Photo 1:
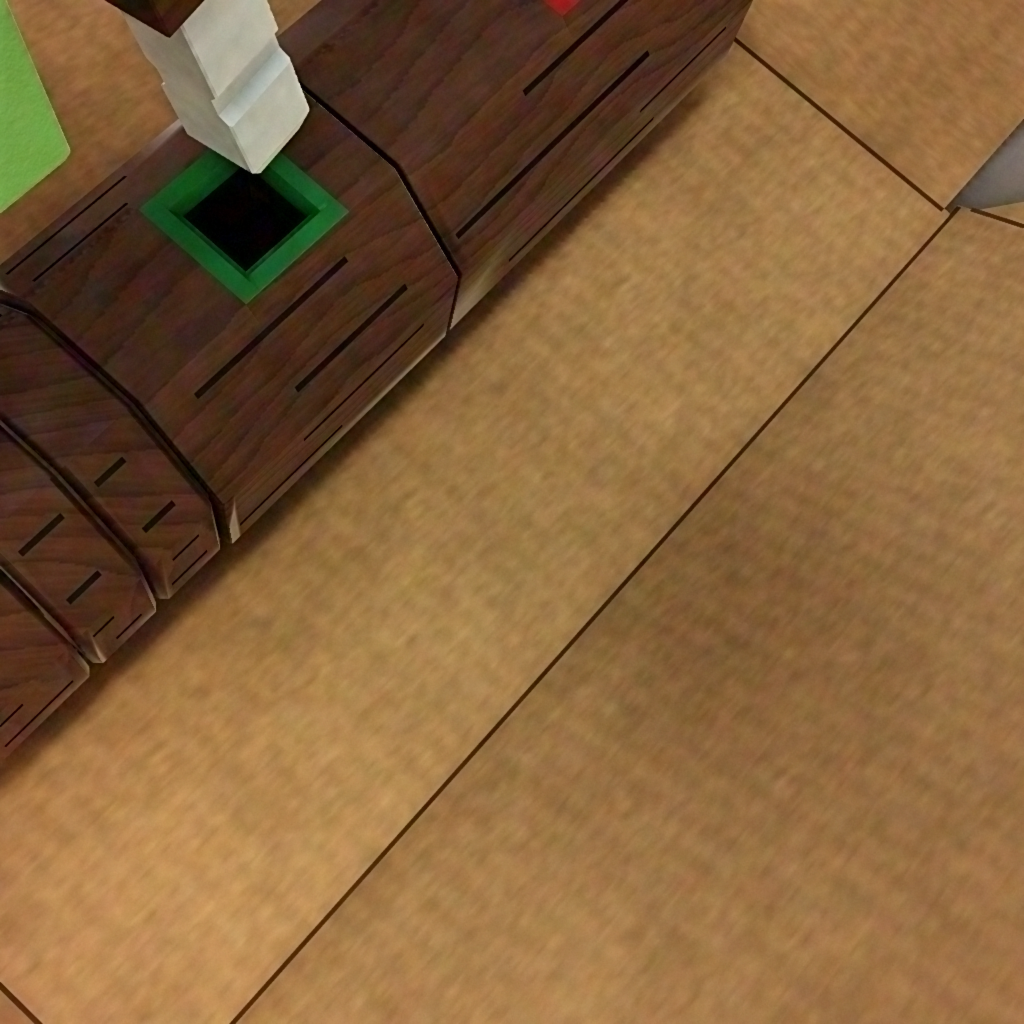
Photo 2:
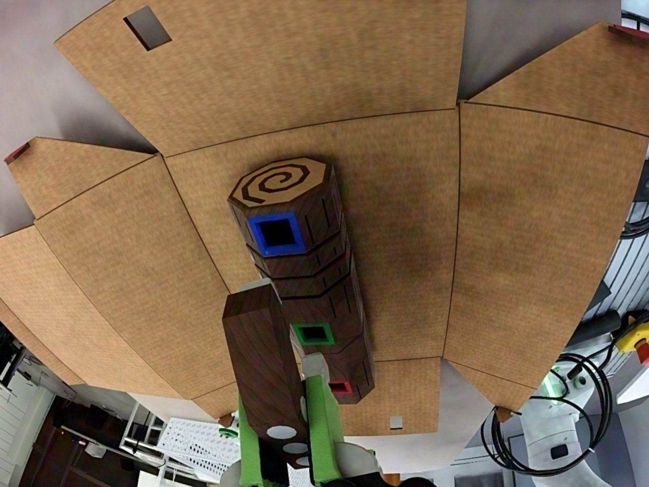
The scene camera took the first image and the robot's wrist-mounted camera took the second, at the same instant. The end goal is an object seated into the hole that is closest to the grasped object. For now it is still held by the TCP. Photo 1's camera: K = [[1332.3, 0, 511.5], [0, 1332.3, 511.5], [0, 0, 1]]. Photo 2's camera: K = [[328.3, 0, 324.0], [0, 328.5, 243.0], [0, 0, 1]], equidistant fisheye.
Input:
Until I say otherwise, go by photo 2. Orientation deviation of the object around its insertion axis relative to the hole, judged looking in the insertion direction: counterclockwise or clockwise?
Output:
counterclockwise

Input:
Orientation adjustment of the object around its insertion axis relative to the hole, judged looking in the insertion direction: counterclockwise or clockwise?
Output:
clockwise

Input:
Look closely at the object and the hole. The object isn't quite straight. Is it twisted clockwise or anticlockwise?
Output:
anticlockwise

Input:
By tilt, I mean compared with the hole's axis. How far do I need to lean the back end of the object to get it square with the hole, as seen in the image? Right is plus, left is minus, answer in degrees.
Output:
-9°

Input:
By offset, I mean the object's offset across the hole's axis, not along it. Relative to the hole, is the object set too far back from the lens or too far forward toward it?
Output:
Too far back from the lens, 3 mm.

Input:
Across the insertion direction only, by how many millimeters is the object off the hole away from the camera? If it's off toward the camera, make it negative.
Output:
+3 mm

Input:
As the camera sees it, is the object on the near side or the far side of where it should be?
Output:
the far side

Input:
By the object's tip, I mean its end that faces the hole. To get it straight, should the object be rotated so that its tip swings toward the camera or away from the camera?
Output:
Toward the camera

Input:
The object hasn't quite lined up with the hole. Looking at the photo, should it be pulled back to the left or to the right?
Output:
It should be pulled back to the left.

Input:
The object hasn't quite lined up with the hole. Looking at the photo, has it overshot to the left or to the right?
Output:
It has overshot to the right.

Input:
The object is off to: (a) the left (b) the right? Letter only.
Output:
b
